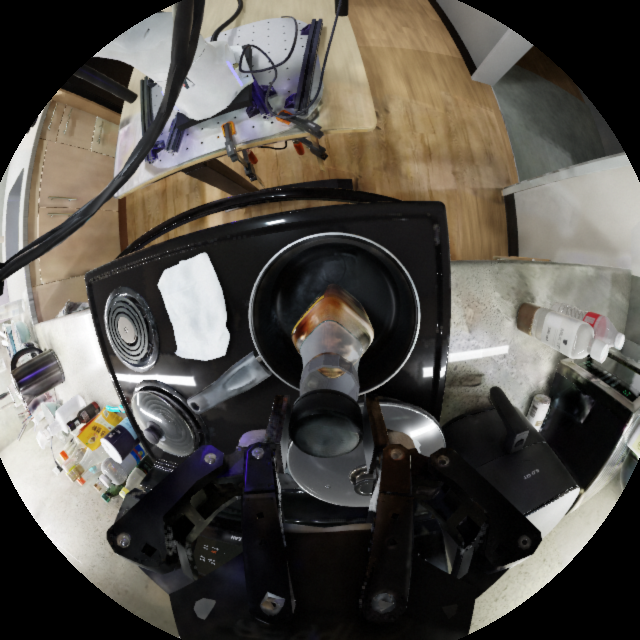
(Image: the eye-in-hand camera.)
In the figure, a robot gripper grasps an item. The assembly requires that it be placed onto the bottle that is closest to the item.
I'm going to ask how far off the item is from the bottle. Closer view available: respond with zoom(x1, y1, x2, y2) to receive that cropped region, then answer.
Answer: zoom(270, 310, 420, 460)
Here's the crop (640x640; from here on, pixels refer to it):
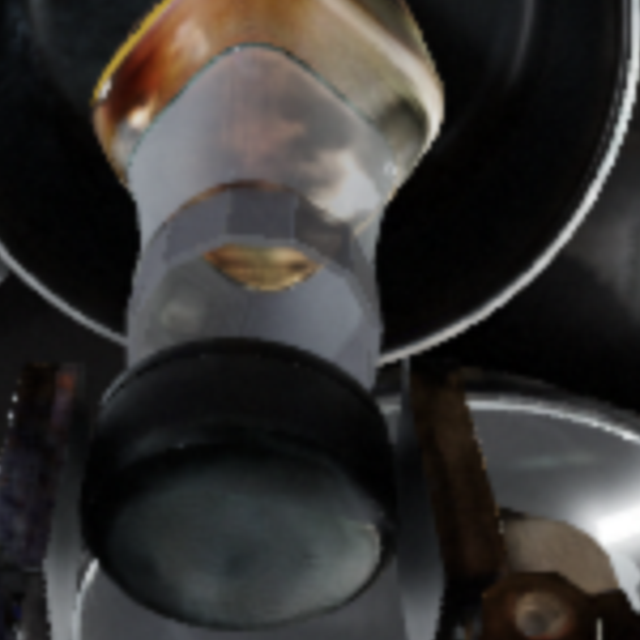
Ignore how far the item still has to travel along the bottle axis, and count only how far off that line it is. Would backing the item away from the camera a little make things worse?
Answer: Yes
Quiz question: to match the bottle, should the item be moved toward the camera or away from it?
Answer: Toward it
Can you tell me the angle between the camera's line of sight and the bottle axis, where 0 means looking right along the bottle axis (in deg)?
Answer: 32°
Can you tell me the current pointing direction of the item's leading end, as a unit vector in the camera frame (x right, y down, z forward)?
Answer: [0.05, -0.34, 0.94]
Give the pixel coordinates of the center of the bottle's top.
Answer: (252, 348)
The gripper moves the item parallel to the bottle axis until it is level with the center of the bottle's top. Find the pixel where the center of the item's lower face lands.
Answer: (246, 422)
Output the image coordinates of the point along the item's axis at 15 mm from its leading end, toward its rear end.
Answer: (241, 522)
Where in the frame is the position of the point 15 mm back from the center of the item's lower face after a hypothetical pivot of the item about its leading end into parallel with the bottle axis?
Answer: (237, 515)
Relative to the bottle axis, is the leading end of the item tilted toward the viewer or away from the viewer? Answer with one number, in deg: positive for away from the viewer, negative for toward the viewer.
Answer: -4
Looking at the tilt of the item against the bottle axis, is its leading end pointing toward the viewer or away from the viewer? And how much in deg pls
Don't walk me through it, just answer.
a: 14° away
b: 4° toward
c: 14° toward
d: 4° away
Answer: b
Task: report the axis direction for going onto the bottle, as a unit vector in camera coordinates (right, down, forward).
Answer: [0.08, -0.26, 0.96]
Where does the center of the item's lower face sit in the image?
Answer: (244, 443)
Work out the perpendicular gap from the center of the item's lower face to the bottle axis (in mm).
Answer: 12.5 mm
